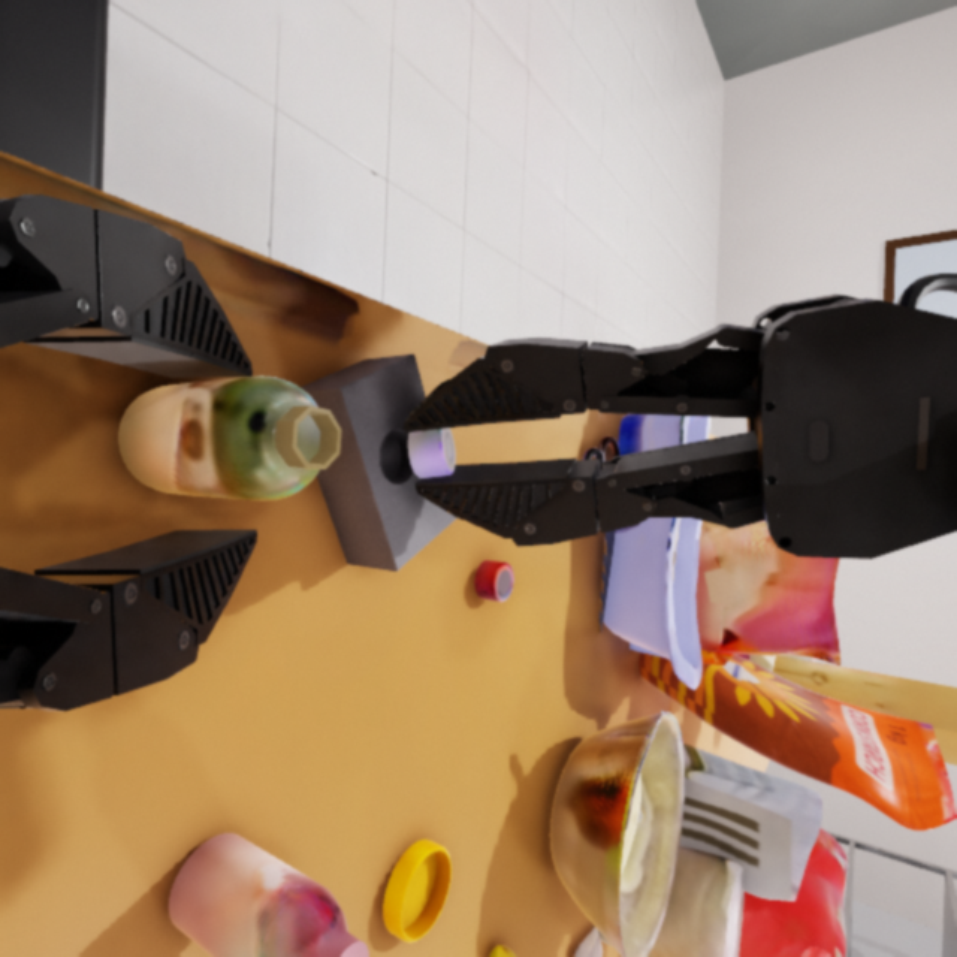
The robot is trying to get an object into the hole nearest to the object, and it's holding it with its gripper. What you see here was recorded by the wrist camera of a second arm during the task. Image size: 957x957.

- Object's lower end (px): [416, 452]
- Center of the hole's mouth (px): [398, 456]
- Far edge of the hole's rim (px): [416, 456]
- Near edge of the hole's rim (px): [379, 456]
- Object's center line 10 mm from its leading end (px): [438, 449]
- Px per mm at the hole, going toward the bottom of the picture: 2.3
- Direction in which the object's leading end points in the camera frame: [-0.97, 0.11, 0.21]
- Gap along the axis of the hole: 0.0050 m
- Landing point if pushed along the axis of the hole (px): [407, 452]
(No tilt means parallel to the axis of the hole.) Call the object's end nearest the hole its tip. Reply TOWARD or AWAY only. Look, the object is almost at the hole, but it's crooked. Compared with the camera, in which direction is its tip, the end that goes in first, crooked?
TOWARD
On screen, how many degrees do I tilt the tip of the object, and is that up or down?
7.2°, up
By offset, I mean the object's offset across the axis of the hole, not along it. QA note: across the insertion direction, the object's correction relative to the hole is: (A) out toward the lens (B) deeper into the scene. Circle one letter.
A
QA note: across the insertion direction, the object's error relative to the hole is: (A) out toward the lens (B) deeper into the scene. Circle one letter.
B
